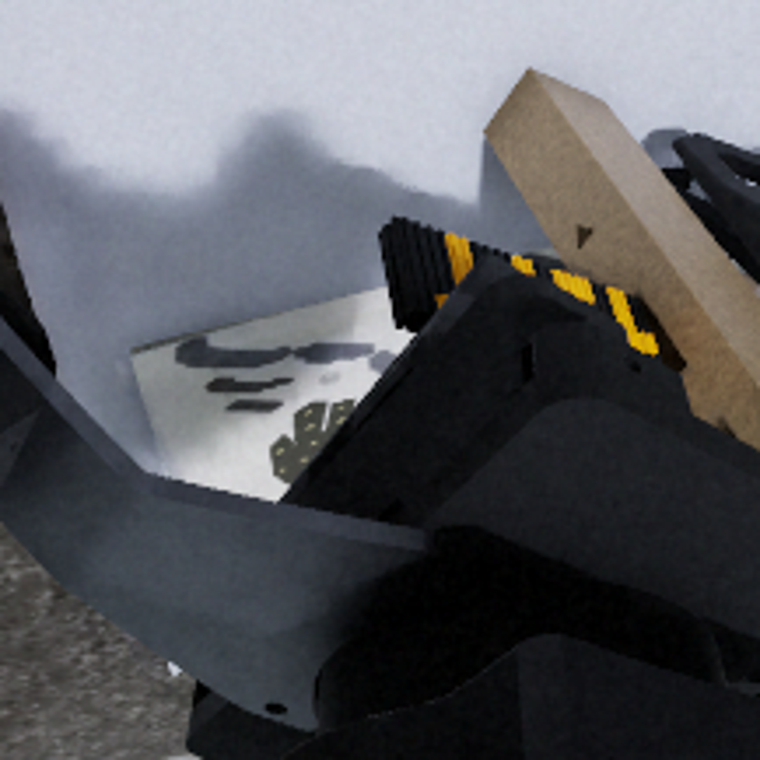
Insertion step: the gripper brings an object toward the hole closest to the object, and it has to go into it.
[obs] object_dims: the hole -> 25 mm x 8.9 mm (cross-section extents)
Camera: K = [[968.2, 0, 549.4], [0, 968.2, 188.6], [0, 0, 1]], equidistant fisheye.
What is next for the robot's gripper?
Tilt the object's tail end 3 degrees down in the image, pivoting on its leading end. Twist it 13 degrees counterclockwise, as seen from its tail end. Shift the object 1 mm up in the image. Then slide it straight in.
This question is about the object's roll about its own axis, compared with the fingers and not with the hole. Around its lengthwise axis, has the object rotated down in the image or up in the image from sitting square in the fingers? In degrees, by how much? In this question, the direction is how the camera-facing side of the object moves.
10 degrees down
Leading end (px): x=644, y=342
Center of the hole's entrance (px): x=652, y=341
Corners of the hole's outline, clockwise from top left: x=640, y=294, x=687, y=364, x=665, y=389, x=620, y=319
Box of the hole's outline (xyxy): [620, 294, 687, 389]
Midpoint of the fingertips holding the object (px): x=495, y=283
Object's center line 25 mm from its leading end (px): x=576, y=322
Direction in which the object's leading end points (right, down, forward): [0.70, 0.29, 0.65]
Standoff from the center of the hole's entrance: 3 mm
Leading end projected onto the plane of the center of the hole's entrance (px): x=652, y=343
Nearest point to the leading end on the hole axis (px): x=645, y=339
